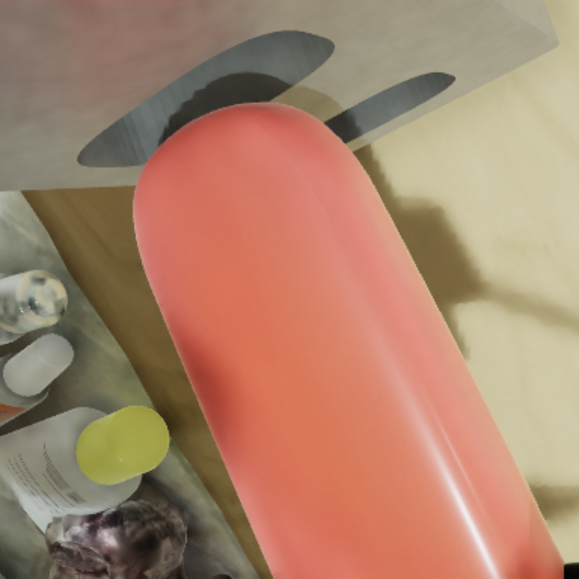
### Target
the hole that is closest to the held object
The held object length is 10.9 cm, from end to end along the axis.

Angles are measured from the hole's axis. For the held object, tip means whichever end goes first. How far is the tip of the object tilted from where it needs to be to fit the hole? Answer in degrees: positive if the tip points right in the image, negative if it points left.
-5°
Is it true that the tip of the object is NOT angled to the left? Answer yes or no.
no
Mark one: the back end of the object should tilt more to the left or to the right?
left
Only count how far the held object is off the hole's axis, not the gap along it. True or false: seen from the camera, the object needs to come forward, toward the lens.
False
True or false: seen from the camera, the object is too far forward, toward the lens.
True
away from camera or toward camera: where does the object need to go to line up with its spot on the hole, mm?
away from camera, 3.8 mm
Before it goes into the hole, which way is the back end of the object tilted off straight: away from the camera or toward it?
The back end is tilted 5° away from the camera.
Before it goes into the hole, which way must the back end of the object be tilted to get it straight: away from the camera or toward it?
The back end must be tilted 5° toward the camera.
